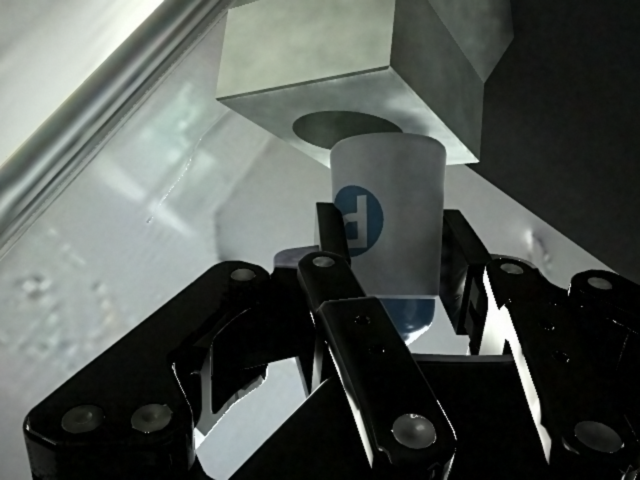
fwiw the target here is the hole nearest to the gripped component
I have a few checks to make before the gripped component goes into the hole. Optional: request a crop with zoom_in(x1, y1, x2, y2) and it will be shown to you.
zoom_in(200, 60, 560, 420)
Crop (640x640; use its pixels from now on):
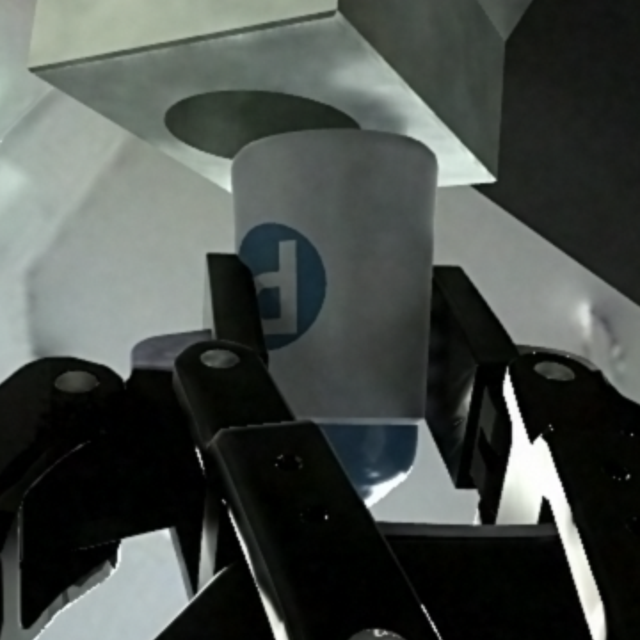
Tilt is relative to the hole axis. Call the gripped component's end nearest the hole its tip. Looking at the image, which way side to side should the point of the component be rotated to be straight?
Right
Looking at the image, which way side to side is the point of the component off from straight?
Left
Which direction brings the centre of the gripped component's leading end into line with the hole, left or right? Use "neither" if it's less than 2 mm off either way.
Left
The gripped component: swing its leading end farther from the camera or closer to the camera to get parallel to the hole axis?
Farther
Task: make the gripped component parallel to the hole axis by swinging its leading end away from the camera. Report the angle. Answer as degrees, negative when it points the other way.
5
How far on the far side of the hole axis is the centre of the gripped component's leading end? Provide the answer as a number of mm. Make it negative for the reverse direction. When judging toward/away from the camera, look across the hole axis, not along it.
-7
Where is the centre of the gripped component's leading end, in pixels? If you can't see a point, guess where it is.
(333, 152)
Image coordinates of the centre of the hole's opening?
(263, 131)
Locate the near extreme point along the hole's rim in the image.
(263, 90)
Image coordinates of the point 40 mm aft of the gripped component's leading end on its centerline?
(332, 387)
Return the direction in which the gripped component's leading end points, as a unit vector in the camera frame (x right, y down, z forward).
[0.01, -1.00, 0.09]
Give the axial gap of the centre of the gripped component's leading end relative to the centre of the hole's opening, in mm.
6 mm
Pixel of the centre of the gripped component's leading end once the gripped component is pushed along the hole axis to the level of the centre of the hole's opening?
(336, 122)
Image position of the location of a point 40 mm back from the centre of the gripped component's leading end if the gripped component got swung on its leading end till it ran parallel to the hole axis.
(312, 385)
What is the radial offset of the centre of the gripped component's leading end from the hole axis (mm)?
14 mm
